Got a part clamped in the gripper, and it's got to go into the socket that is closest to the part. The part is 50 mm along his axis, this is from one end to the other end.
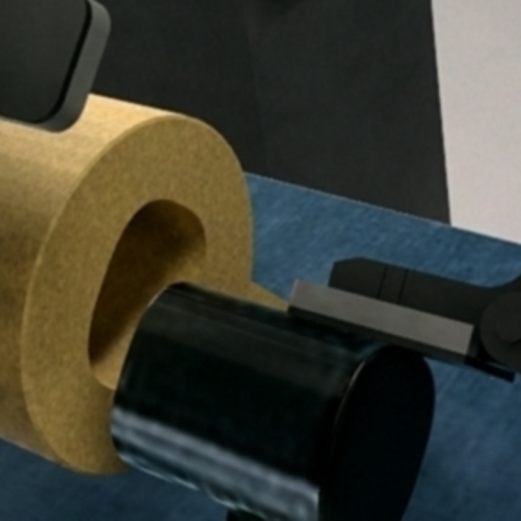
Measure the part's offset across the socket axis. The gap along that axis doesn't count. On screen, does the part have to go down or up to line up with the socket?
Up

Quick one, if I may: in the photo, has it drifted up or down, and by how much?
Down, 13.5 mm

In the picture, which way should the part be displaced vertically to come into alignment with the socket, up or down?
Up

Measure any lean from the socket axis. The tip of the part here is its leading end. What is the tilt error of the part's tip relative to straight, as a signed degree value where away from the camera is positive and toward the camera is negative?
+6°

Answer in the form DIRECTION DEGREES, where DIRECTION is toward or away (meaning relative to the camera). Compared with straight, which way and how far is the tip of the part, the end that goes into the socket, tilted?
away 6

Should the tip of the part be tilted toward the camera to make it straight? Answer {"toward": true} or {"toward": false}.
{"toward": true}
